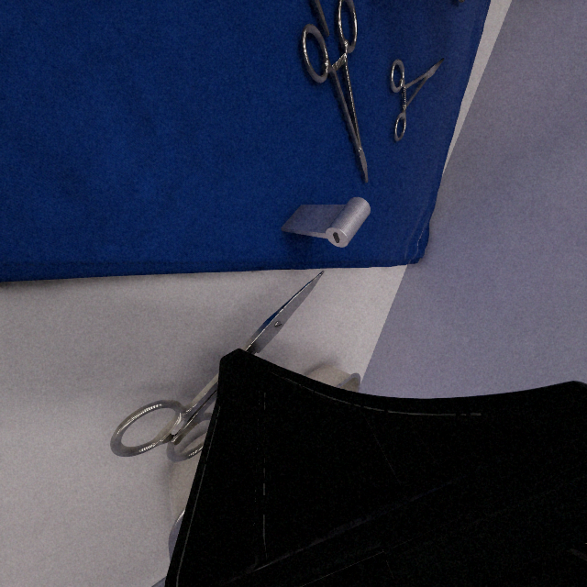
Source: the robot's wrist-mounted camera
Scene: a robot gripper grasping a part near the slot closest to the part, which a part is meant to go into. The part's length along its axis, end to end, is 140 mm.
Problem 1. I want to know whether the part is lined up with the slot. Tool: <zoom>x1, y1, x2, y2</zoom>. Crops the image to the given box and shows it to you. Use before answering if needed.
<zoom>280, 200, 380, 300</zoom>
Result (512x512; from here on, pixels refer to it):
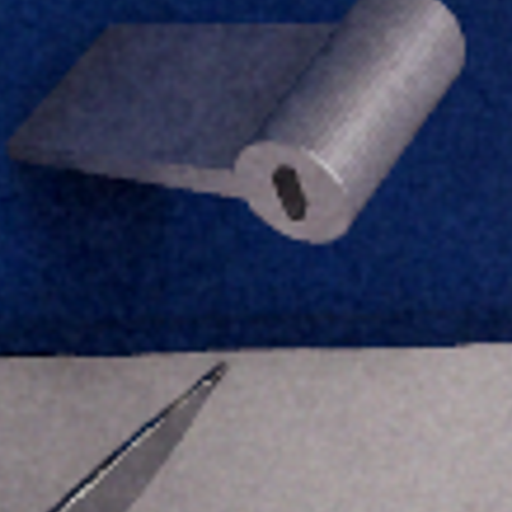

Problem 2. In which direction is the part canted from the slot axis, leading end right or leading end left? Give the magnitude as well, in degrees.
right, 6 degrees

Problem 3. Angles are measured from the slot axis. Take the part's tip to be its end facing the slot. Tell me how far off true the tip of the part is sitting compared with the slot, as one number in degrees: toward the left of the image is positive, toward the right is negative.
-6°

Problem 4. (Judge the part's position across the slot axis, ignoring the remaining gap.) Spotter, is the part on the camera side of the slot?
No

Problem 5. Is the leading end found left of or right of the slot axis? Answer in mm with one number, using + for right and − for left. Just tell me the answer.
+6.3

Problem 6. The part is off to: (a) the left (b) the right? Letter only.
b

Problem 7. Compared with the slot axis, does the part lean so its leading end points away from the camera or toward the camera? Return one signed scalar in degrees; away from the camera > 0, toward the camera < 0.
-2

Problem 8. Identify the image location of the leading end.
(225, 364)

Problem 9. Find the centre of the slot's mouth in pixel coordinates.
(290, 194)

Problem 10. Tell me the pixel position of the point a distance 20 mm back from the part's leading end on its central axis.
(125, 472)

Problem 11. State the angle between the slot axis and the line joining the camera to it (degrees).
55 degrees

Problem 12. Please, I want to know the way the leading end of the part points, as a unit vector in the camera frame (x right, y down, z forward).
[0.67, -0.71, 0.24]

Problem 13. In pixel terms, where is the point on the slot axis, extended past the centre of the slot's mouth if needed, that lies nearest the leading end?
(194, 323)

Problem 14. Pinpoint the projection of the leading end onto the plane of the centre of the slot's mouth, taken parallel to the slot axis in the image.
(317, 237)
